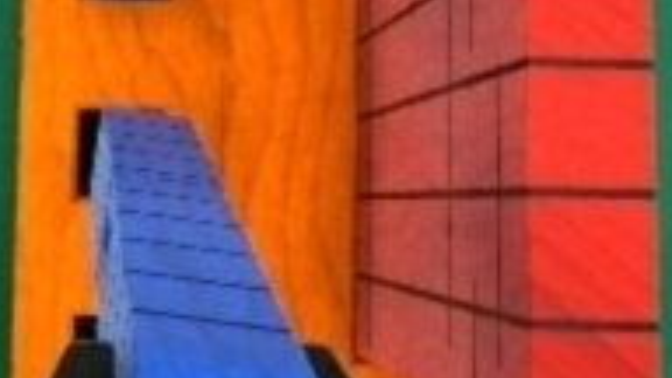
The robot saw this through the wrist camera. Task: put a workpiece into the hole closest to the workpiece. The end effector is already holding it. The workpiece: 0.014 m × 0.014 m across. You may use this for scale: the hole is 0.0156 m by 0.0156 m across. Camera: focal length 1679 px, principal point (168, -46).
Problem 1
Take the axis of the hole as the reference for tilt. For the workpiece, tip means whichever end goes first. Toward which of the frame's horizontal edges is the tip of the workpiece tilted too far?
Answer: Toward the top edge

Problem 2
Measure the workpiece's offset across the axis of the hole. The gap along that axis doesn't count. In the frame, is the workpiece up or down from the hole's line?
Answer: It's down from the line in the frame.

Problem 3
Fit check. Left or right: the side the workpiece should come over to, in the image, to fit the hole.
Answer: Left

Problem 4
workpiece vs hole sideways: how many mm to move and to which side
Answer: 3 mm, left

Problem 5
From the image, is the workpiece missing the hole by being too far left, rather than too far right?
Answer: No

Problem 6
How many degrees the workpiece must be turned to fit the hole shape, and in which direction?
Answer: 7° counterclockwise
